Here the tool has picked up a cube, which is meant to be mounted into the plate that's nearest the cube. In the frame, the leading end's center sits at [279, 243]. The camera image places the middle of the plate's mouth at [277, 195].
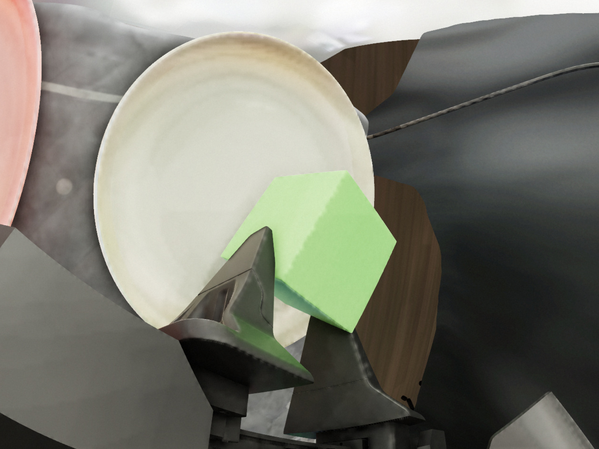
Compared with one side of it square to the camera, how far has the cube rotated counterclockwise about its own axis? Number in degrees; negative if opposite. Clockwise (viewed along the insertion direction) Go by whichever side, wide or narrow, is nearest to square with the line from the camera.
-26
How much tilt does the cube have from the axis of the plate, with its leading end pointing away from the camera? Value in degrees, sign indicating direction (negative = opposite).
+3
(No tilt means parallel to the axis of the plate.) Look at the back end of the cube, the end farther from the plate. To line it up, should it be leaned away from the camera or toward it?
Away
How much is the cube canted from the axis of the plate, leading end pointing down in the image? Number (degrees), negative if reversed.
+1
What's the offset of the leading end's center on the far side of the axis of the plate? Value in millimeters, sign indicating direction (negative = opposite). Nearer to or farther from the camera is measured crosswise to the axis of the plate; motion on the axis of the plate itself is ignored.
-4.9
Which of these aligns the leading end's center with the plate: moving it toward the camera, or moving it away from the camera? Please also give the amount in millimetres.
away, 4.9 mm
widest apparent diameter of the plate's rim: 321 px
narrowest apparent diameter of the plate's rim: 273 px
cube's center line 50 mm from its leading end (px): [351, 256]
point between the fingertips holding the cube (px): [293, 262]
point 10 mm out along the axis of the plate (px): [288, 195]
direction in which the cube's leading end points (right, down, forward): [-0.63, -0.06, 0.78]
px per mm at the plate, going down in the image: 1.7
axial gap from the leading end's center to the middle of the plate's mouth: 13.3 mm
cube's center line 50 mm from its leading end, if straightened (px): [355, 259]
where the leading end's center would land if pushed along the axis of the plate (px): [265, 239]
